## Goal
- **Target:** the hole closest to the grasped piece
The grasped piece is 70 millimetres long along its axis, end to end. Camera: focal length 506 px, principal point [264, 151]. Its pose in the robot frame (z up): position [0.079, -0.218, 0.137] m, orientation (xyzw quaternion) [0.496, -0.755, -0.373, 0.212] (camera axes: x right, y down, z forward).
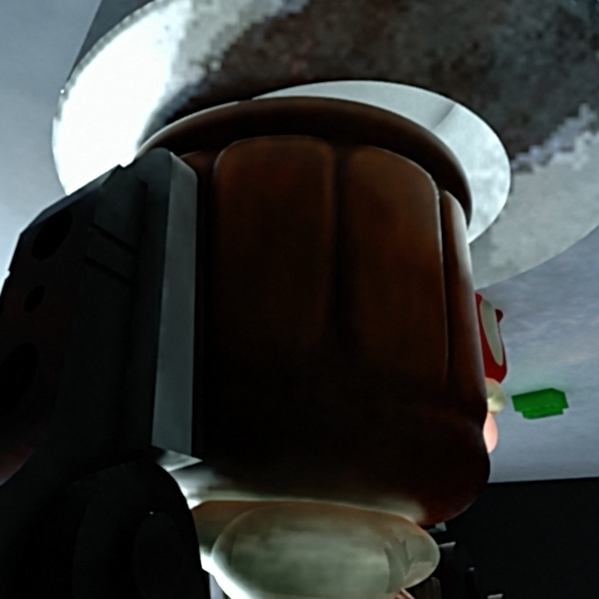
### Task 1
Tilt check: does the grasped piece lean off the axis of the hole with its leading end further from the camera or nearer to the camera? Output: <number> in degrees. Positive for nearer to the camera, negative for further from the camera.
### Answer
2
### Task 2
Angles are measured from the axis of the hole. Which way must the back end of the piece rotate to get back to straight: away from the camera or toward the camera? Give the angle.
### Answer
Toward the camera, 2°
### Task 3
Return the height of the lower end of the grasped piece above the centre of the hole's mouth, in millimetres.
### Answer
2.2 mm
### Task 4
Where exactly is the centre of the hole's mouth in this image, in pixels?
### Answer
[333, 206]
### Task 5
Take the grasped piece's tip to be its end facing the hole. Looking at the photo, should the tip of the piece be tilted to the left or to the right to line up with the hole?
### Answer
To the left.
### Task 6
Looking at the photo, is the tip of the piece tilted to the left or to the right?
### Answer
To the right.
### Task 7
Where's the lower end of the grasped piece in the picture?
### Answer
[296, 206]
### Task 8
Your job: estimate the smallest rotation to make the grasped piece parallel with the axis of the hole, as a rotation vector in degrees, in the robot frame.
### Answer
[2, 1, 0]
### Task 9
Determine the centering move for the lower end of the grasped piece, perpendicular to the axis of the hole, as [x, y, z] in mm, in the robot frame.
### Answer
[-5.3, -5.6, 0.0]
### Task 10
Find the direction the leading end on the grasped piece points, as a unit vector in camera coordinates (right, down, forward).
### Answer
[0.07, -0.79, 0.61]
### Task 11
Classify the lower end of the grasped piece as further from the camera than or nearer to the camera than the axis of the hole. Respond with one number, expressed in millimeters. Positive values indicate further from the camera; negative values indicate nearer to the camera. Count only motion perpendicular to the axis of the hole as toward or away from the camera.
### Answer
-3.0
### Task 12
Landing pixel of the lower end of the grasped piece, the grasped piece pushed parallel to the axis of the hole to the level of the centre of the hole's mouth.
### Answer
[296, 197]
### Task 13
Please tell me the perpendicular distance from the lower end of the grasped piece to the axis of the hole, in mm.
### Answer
7.7 mm
